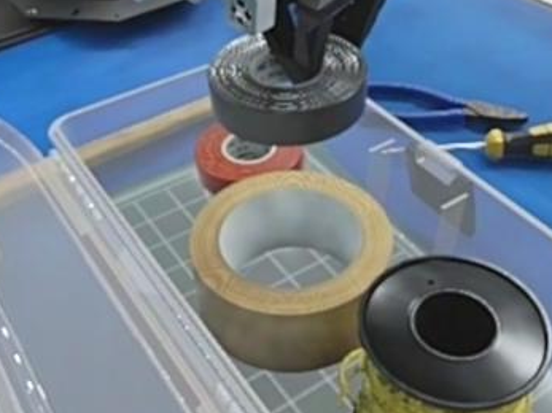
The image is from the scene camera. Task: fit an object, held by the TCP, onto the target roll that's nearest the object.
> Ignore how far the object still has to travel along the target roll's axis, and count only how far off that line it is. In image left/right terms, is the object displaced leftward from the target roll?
No
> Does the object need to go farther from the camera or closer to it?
Closer to the camera, by 18.4 mm.
